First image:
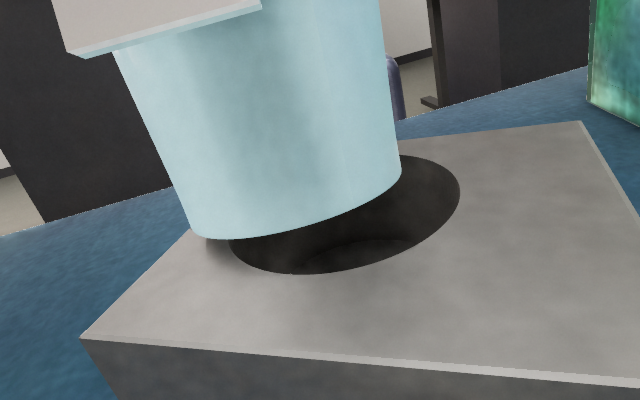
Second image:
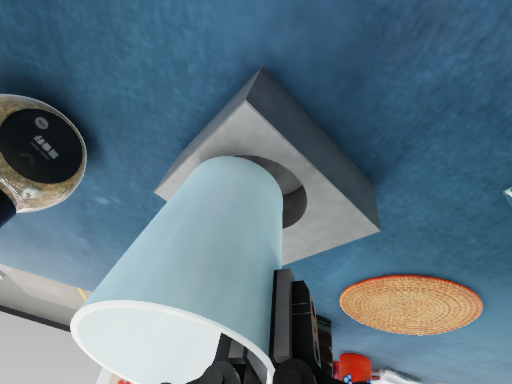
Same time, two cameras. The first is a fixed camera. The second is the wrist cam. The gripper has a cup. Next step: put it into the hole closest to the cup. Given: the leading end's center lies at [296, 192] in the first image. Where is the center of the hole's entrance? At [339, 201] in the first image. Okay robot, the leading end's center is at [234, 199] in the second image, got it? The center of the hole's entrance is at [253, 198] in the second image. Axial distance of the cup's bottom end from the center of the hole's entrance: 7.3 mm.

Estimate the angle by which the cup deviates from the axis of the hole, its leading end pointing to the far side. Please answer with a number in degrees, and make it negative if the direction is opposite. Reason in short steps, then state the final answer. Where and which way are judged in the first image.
If it were straight, the cup would be seen about 66° from end-on
It's seen about 75° from end-on
Its back end leans 75 - 66 = 9° to the far side, so its leading end points to the near side
Answer: -9
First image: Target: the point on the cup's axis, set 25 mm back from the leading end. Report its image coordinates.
[273, 113]
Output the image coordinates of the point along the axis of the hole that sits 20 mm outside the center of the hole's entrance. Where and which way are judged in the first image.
[325, 144]
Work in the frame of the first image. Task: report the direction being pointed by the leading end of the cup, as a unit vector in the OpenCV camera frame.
[0.25, 0.92, 0.29]
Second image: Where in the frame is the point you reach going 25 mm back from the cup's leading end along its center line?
[225, 224]
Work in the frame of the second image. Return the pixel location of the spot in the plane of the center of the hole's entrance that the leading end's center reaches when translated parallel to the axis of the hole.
[237, 192]
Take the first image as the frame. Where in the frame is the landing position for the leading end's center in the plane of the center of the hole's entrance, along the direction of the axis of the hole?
[301, 212]
